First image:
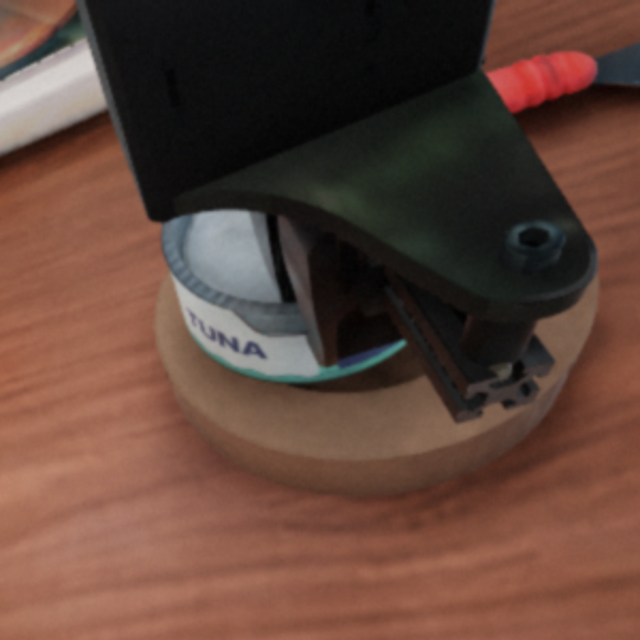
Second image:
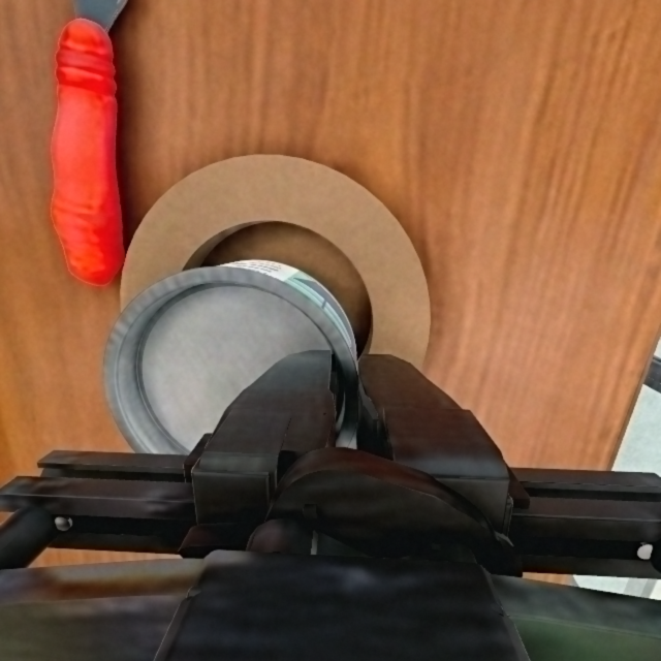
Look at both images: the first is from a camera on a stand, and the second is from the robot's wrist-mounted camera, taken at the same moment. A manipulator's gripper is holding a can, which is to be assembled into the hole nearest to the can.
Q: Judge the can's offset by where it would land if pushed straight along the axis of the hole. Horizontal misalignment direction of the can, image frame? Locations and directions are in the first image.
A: left
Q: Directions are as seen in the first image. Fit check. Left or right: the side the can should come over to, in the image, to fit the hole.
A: Right
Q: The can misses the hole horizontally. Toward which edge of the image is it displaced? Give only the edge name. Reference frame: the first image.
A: left
